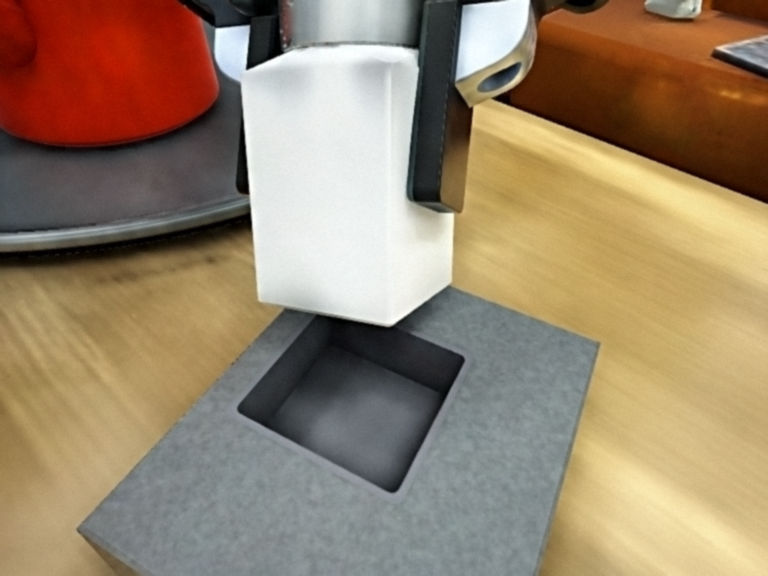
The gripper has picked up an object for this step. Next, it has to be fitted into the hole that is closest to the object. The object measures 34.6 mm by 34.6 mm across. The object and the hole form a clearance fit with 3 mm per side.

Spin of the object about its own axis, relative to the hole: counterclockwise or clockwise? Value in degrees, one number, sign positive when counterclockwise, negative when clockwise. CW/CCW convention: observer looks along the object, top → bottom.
-1
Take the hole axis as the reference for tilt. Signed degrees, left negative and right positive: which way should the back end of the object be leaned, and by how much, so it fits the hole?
+3°
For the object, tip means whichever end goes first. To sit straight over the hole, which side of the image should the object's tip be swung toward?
Left
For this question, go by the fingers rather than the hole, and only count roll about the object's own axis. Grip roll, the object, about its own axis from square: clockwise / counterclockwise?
Clockwise
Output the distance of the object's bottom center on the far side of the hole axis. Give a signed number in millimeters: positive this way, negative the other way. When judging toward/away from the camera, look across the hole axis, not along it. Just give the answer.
15.4
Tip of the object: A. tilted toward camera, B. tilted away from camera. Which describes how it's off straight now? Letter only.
A
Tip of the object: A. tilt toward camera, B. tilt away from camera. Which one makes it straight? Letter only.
B
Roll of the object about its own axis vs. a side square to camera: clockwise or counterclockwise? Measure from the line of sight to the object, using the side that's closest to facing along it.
Clockwise
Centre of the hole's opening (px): (357,382)
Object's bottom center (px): (360,294)
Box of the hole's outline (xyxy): [233, 299, 466, 495]
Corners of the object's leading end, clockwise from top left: (255,304), (337,269), (453,284), (392,329)
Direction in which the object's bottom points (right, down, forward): [0.00, 0.96, 0.29]
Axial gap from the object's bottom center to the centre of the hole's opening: 14.3 mm
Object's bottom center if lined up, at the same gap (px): (358,343)
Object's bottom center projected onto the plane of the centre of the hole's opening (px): (358,333)
